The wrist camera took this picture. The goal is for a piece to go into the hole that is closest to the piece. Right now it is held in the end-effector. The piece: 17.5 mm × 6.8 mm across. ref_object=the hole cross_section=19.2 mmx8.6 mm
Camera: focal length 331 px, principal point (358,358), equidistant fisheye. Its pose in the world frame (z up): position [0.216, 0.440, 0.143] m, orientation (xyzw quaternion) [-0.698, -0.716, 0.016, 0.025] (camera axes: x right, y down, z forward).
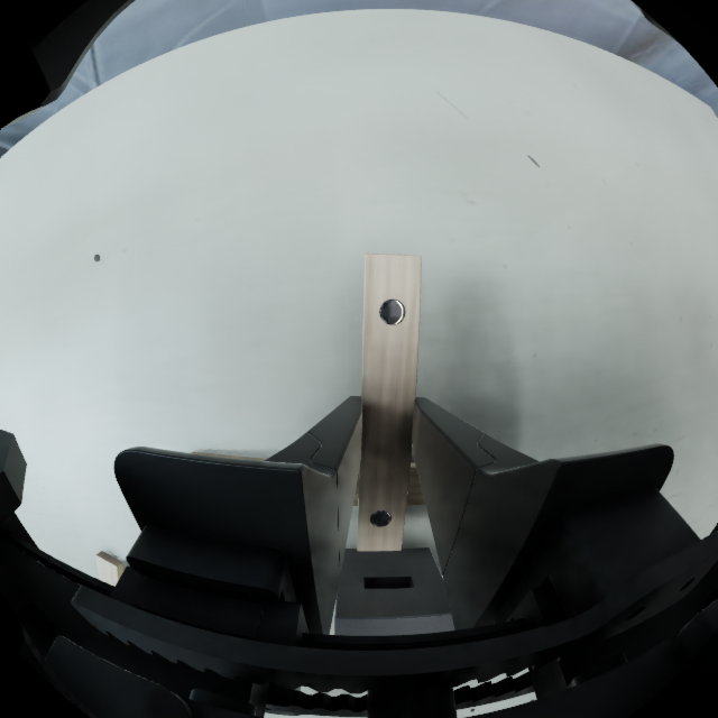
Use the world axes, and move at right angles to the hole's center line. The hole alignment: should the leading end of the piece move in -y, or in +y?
+y

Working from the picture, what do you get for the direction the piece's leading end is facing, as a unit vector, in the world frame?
[0.97, 0.01, -0.23]

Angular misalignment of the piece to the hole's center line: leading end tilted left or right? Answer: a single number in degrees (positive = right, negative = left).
-1.1

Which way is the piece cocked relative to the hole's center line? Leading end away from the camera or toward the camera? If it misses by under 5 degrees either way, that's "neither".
Away

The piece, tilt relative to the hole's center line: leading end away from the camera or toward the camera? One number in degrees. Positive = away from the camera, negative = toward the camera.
13.1

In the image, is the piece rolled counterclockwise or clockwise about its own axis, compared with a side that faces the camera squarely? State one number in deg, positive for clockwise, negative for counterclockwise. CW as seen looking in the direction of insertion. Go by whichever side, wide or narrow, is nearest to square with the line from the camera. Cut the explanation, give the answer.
-5.6

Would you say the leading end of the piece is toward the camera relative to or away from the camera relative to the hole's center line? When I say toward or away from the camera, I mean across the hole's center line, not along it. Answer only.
Away

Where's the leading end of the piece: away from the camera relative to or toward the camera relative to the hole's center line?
Away

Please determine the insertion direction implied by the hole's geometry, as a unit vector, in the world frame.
[1.00, 0.00, 0.00]

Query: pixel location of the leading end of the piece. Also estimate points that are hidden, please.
(379,546)

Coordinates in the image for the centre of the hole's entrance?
(388,582)

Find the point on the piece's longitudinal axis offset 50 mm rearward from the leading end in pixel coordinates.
(385,435)

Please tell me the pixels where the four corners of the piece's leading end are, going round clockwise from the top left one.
(357,541), (399,540), (401,551), (357,551)

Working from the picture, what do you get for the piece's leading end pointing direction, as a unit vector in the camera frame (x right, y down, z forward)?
[-0.02, 0.99, 0.17]

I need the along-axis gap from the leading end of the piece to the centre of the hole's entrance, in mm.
13 mm

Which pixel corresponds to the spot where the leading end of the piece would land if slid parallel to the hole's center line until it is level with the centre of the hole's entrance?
(377,571)
